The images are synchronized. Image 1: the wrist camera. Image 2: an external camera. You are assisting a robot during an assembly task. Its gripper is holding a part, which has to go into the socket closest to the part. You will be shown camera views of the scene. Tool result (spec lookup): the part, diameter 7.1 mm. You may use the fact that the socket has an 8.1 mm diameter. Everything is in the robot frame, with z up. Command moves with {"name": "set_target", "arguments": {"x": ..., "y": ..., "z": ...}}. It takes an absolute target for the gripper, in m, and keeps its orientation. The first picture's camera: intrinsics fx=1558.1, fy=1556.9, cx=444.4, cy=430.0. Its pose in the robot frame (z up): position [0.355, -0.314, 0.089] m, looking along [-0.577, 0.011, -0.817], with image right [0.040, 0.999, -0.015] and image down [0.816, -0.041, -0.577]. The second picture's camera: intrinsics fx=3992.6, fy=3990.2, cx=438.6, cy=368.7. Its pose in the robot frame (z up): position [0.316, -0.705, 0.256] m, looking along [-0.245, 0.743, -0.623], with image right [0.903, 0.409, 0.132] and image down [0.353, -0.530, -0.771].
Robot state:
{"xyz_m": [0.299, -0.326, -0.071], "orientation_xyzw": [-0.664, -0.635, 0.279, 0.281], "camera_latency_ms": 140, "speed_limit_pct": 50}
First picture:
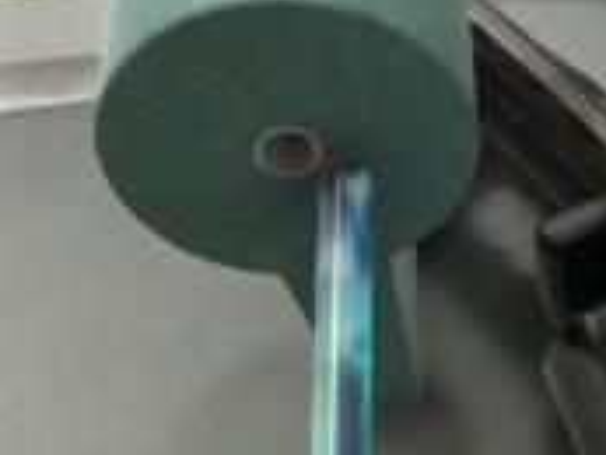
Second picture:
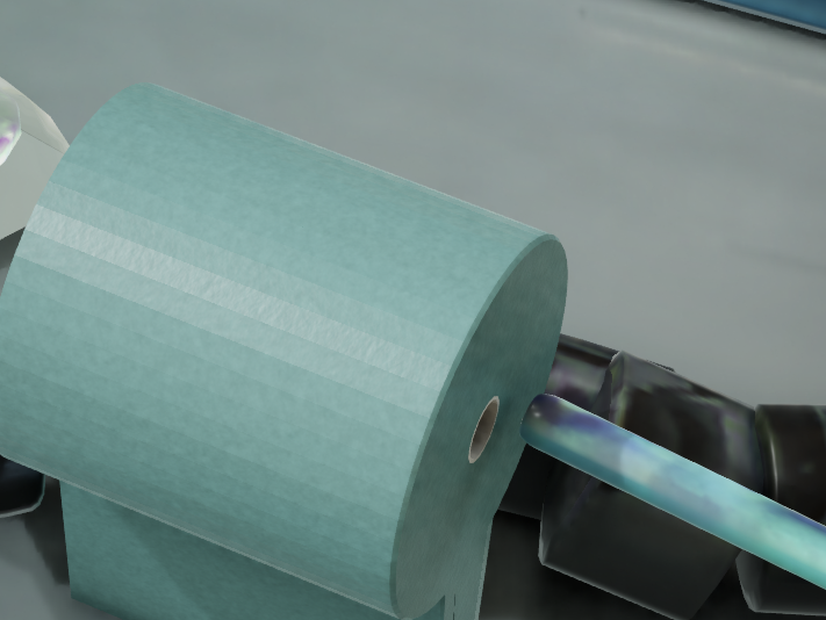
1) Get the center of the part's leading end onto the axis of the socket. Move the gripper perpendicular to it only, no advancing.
{"name": "set_target", "arguments": {"x": 0.299, "y": -0.334, "z": -0.070}}
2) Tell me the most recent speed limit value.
50%
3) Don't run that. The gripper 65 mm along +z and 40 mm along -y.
{"name": "set_target", "arguments": {"x": 0.299, "y": -0.366, "z": -0.006}}
